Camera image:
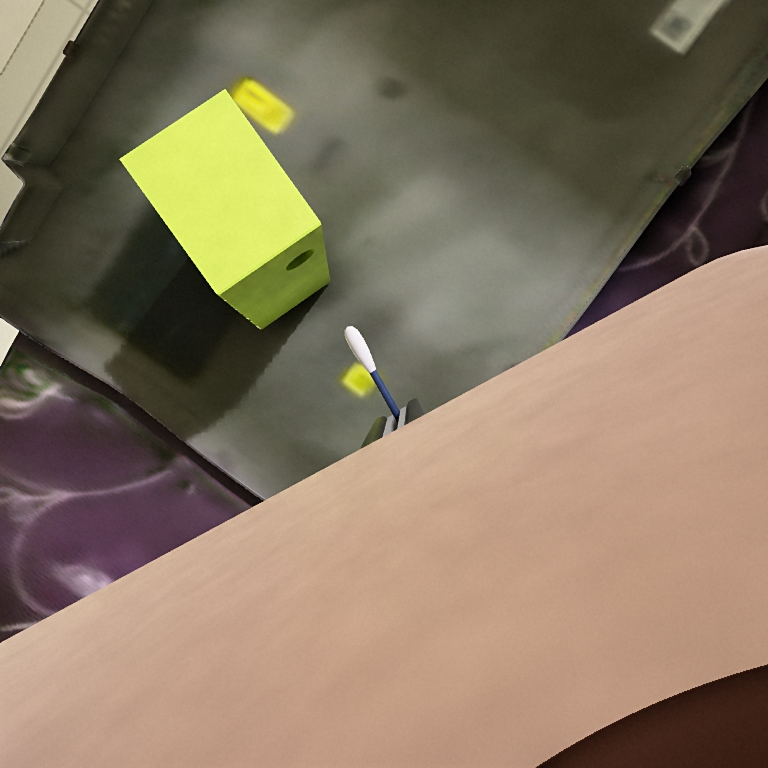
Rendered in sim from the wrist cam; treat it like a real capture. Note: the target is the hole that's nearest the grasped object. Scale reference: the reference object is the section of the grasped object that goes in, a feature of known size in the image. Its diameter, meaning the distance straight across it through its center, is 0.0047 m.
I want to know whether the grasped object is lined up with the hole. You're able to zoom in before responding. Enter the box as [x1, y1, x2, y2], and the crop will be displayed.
[200, 160, 460, 420]
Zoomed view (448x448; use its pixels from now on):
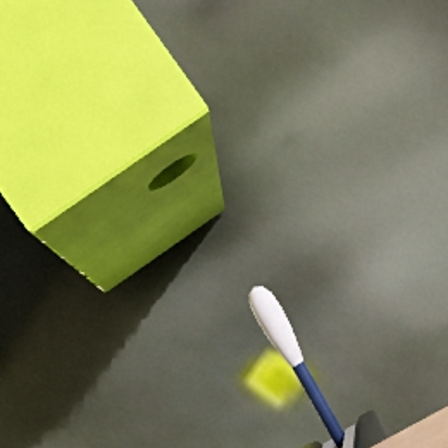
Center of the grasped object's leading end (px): (253, 287)
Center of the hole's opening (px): (172, 172)
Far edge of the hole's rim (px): (176, 178)
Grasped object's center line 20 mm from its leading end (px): (311, 389)
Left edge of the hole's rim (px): (147, 190)
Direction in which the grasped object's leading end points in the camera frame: [-0.49, -0.87, -0.11]
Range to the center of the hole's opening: 17.7 cm
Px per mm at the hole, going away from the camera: 1.5
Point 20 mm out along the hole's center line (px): (242, 269)
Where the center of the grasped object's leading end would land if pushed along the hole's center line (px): (173, 175)
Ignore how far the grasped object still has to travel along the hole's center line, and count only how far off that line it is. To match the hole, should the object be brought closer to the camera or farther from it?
Closer
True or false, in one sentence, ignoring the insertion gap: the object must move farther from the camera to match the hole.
False, it must not move farther from the camera.
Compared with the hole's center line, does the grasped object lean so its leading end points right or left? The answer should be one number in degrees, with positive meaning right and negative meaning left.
+6
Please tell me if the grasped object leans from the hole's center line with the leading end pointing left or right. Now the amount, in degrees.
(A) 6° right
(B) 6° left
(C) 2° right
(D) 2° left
A
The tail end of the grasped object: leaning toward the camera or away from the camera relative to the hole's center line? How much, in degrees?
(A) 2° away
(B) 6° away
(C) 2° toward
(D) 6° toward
B
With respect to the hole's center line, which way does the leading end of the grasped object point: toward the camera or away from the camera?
Toward
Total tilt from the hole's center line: 8°
